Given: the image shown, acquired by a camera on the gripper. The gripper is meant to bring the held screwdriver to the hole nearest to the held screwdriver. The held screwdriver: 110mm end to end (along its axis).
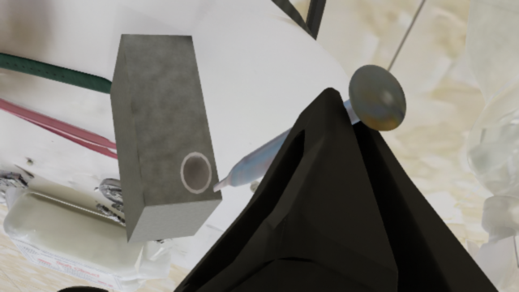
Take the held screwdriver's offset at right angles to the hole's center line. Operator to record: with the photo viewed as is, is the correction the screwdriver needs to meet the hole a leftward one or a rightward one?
Leftward
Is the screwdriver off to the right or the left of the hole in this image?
The right
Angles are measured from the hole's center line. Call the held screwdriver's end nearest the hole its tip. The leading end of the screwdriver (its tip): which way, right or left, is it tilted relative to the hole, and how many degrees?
Left, 7°
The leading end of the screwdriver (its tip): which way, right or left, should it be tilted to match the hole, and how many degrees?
Right, 7°
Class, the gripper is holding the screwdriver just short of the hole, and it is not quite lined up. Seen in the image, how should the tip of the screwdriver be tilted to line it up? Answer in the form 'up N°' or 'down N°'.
down 8°
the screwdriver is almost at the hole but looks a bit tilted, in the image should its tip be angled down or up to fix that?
its tip should be angled down.
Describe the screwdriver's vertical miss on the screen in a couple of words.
Too far down
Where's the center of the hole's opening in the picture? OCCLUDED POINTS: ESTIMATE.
(196, 172)
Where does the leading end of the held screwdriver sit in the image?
(214, 188)
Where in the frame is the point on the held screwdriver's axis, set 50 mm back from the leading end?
(269, 158)
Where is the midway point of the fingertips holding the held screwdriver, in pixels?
(330, 109)
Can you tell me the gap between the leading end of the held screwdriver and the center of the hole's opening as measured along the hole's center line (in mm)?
2.4 mm
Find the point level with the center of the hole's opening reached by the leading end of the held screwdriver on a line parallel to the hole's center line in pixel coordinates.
(212, 190)
